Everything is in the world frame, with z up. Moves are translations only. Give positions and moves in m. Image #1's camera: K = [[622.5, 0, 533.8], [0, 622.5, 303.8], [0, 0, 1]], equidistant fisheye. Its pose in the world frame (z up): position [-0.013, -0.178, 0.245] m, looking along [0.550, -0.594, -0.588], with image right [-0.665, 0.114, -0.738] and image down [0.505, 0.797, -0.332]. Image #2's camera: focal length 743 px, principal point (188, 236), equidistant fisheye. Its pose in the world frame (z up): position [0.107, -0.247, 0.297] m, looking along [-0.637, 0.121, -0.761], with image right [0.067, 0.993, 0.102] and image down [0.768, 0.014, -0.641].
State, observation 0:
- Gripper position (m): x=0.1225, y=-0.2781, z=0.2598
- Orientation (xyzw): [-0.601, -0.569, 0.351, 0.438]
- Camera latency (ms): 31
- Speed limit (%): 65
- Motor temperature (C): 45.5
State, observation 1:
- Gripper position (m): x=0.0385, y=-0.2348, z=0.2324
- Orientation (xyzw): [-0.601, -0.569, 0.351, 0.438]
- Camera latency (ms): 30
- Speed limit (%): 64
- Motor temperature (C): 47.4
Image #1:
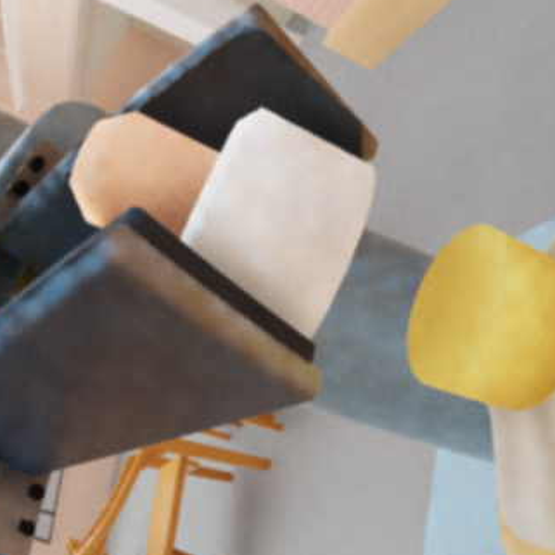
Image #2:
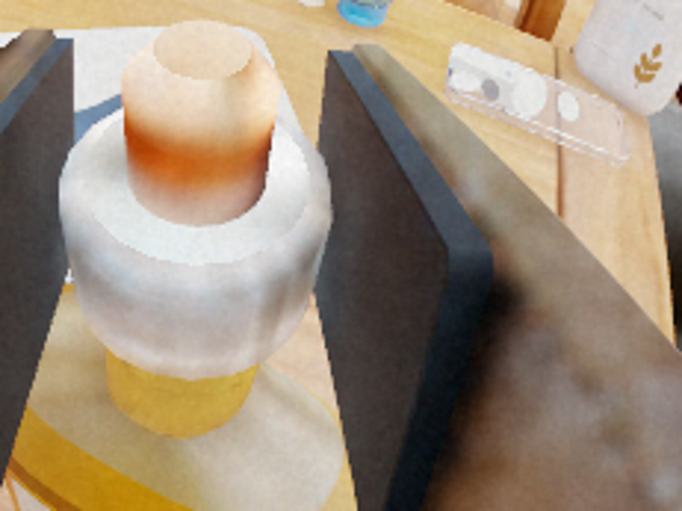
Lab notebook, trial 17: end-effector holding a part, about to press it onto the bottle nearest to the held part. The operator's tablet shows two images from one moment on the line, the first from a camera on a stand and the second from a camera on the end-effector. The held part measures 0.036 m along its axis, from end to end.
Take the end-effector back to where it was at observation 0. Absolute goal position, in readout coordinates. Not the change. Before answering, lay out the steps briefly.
Now at x=0.0385, y=-0.2348, z=0.2324
Move by x=0.0840, y=-0.0433, z=0.0274
x: 0.0385 + 0.0840 = 0.1225
y: -0.2348 - 0.0433 = -0.2781
z: 0.2324 + 0.0274 = 0.2598
Answer: x=0.1225, y=-0.2781, z=0.2598

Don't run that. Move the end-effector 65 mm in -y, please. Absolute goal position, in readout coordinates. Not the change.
x=0.0385, y=-0.2998, z=0.2324
